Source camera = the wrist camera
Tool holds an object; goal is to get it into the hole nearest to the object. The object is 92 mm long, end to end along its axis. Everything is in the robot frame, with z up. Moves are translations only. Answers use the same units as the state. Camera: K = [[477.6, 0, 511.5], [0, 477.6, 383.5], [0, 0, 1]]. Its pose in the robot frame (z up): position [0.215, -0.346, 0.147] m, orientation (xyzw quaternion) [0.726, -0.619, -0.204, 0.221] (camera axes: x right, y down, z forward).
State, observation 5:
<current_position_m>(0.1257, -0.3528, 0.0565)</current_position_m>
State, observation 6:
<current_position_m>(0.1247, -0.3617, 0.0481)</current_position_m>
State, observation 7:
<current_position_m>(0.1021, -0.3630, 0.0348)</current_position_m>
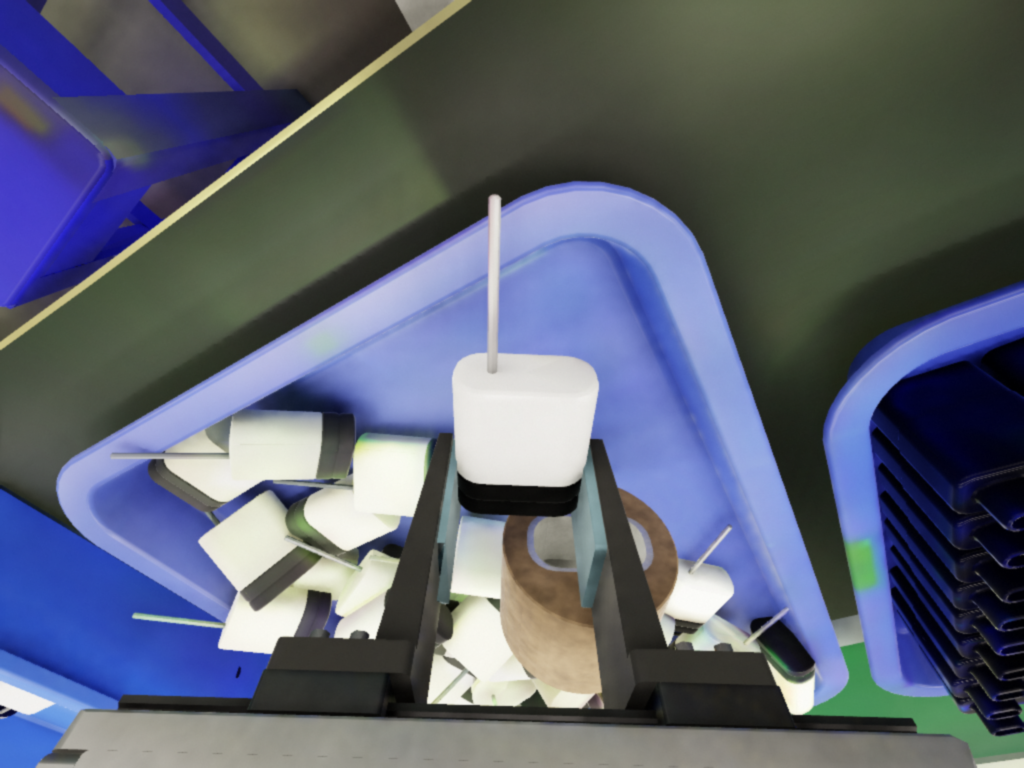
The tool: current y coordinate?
-0.3630 m
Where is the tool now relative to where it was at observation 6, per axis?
(-0.0226, -0.0013, -0.0133)
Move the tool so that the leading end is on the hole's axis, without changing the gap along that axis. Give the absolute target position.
(0.1052, -0.3898, 0.0324)
